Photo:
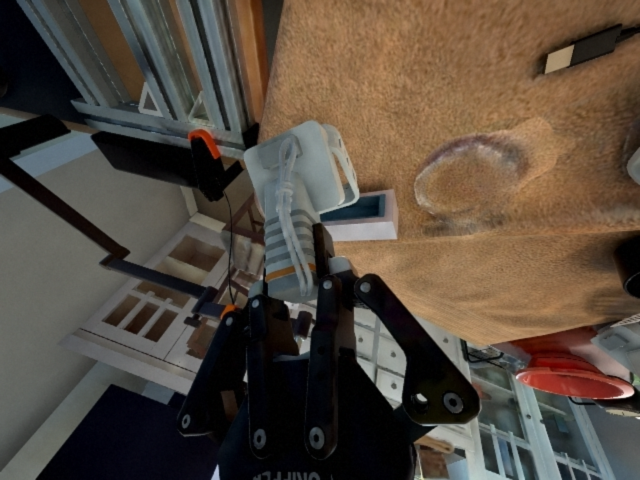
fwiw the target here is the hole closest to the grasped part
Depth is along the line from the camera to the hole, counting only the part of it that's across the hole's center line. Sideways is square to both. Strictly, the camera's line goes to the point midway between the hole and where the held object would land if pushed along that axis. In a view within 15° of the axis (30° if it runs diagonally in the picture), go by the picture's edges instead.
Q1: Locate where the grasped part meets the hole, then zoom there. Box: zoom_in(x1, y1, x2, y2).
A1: zoom_in(180, 90, 390, 300)
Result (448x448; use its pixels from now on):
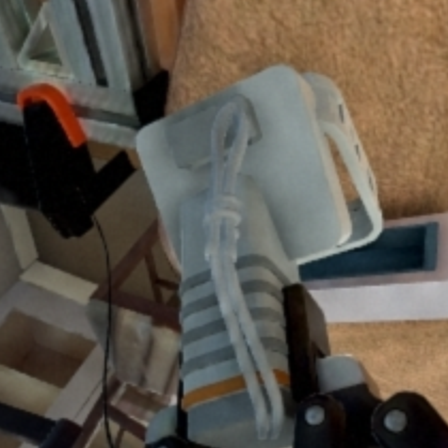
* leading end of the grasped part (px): x=311, y=240
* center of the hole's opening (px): x=352, y=254
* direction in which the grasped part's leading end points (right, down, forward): [0.40, 0.39, 0.83]
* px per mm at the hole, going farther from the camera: 1.4
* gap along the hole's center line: 26.1 mm
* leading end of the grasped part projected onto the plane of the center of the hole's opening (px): x=329, y=269
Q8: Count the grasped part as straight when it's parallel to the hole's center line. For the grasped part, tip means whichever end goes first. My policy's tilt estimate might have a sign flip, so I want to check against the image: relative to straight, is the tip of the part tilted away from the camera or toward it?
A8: The tip is tilted away from the camera.
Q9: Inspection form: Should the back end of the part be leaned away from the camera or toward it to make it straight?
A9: The back end should be leaned 5° away from the camera.
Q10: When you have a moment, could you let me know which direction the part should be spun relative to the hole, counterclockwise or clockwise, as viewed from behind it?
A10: Clockwise
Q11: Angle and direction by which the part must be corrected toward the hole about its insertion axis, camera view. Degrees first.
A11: 13° clockwise
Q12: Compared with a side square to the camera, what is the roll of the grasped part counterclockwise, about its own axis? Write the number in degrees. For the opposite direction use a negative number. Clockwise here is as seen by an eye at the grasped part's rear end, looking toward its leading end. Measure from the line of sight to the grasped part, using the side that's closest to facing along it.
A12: -23
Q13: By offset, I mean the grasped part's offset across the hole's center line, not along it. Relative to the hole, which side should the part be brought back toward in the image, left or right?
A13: Right
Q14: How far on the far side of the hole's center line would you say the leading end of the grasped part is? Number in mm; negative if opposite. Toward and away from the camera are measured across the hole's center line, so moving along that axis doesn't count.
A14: -1.0
